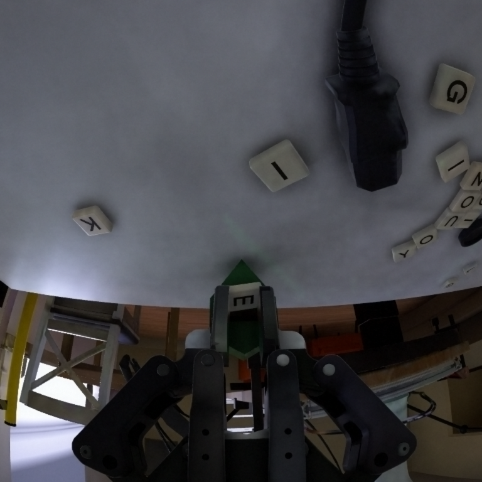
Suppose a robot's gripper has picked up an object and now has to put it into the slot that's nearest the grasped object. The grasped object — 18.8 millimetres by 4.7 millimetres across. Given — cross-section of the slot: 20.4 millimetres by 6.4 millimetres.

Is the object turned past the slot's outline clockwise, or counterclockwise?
counterclockwise
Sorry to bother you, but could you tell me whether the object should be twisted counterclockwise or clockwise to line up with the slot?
Clockwise
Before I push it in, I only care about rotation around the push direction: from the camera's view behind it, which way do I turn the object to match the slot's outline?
Clockwise
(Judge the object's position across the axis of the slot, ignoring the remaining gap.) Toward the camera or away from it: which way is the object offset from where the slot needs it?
Away
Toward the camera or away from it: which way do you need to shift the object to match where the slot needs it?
Toward
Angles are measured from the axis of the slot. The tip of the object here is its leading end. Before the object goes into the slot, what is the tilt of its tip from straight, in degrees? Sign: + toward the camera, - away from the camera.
+14°
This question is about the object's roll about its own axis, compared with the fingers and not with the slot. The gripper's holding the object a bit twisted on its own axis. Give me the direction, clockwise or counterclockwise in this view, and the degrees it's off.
Counterclockwise, 11°
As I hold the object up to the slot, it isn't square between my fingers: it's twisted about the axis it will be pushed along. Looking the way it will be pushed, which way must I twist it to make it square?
Clockwise
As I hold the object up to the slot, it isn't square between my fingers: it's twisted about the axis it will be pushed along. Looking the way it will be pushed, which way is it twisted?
Counterclockwise
